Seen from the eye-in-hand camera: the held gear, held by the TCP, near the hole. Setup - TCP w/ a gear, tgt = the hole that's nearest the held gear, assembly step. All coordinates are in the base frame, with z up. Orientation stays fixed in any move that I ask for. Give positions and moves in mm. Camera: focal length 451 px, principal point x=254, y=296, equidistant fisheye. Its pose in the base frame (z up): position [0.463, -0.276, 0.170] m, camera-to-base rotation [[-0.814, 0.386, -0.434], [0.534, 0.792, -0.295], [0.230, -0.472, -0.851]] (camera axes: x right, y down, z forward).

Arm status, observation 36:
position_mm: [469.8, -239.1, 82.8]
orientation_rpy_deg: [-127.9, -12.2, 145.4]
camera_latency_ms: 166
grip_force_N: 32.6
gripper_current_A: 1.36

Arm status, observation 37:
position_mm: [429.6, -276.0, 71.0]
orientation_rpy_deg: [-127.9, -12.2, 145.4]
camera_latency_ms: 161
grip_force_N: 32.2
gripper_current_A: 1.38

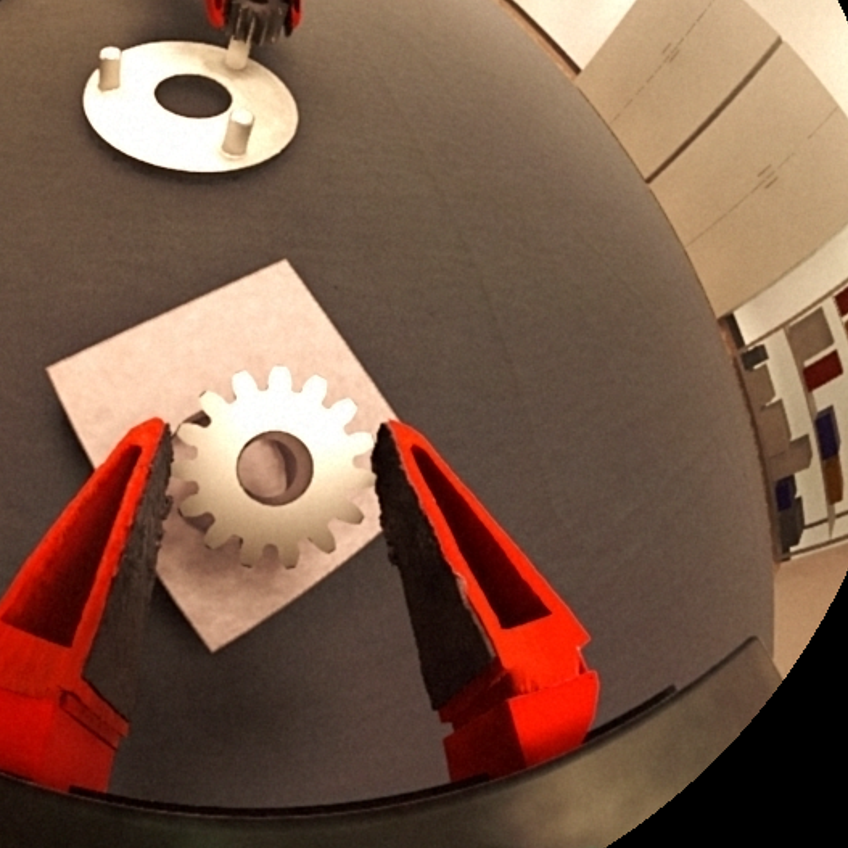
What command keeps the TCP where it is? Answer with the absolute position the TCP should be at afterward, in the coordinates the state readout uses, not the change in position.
[429.6, -276.0, 71.0]
